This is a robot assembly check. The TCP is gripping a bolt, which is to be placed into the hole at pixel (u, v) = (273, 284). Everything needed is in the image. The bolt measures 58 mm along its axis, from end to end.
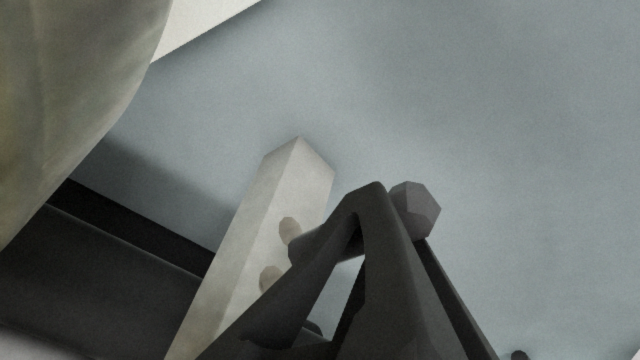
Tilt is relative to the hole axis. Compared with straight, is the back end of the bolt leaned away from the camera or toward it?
Away from the camera

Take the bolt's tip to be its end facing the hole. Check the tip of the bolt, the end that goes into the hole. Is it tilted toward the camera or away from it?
Toward the camera

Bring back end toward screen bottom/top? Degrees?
Toward screen bottom, 3°

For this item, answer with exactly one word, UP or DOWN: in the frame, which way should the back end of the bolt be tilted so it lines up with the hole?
DOWN

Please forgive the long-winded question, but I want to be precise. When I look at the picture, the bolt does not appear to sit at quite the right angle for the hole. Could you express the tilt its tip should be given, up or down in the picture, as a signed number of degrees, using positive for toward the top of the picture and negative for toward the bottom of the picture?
+3°

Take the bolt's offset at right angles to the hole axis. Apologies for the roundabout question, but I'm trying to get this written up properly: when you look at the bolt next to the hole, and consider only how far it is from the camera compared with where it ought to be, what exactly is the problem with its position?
It's too close to the camera

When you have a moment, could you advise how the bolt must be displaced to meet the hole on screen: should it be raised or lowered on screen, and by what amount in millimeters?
Lowered, 8 mm
